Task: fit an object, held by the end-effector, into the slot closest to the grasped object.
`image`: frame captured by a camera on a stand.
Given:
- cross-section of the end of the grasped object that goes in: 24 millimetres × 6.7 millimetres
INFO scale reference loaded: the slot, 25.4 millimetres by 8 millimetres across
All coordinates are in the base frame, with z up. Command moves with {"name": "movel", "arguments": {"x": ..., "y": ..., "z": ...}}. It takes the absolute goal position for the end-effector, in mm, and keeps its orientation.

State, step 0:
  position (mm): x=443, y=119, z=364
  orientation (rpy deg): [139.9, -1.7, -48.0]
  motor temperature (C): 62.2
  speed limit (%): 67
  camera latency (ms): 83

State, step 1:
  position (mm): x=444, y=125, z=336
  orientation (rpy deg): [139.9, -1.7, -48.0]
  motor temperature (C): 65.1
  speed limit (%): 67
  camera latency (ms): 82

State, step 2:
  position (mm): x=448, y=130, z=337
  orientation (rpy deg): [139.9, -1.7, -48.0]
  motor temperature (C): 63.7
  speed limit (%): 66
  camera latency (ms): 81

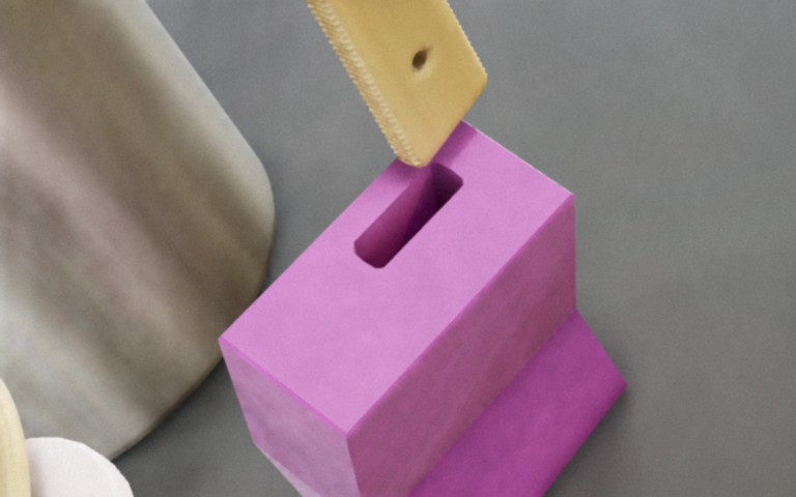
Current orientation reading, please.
[139.9, -1.7, -48.0]
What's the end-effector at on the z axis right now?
337
